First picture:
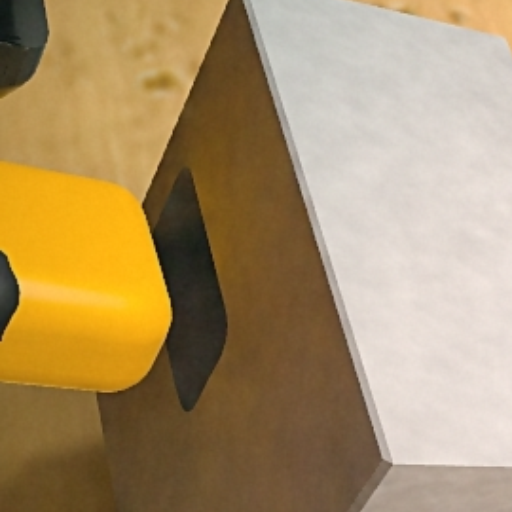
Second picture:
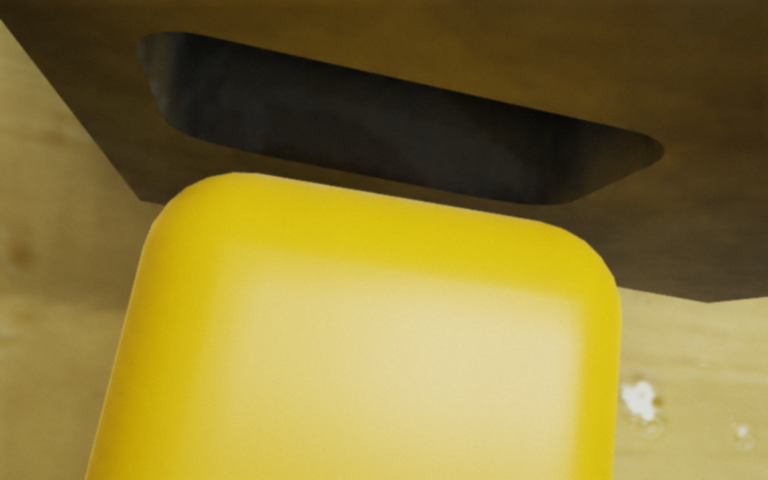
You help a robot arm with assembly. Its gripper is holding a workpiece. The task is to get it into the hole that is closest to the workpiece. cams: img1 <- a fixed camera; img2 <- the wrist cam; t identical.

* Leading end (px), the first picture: [148, 290]
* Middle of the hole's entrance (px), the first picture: [185, 288]
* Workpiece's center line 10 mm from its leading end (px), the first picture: [74, 279]
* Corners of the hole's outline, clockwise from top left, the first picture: [186, 154], [232, 335], [183, 427], [145, 248]
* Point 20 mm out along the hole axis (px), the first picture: [35, 274]
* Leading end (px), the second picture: [393, 214]
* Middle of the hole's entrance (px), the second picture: [393, 140]
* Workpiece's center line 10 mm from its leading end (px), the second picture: [371, 357]
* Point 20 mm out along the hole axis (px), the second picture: [349, 430]
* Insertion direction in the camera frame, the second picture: [0.14, -0.97, 0.19]
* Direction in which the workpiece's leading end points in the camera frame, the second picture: [0.15, -0.96, 0.25]
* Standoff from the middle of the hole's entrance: 5 mm
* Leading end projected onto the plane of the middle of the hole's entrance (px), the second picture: [403, 143]
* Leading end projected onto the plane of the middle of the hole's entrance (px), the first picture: [185, 294]
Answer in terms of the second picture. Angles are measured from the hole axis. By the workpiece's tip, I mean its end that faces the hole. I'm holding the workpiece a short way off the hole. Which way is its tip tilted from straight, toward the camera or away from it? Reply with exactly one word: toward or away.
away
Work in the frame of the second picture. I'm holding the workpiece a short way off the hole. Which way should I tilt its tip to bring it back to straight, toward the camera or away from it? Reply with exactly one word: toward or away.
toward
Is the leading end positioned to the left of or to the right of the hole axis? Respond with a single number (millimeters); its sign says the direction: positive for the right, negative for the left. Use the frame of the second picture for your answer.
1
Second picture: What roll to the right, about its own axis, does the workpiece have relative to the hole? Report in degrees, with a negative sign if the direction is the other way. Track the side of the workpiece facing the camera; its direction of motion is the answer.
-6.9
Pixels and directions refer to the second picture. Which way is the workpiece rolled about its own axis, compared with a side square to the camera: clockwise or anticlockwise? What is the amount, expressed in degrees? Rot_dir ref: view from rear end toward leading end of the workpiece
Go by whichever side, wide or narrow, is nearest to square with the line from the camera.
Clockwise, 2.9°
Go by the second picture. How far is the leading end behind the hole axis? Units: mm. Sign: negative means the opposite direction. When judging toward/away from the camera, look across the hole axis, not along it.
0
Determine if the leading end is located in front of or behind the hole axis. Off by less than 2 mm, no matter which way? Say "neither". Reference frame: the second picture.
neither
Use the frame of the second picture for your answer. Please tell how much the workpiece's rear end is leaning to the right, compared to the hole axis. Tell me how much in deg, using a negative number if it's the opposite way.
-0.3
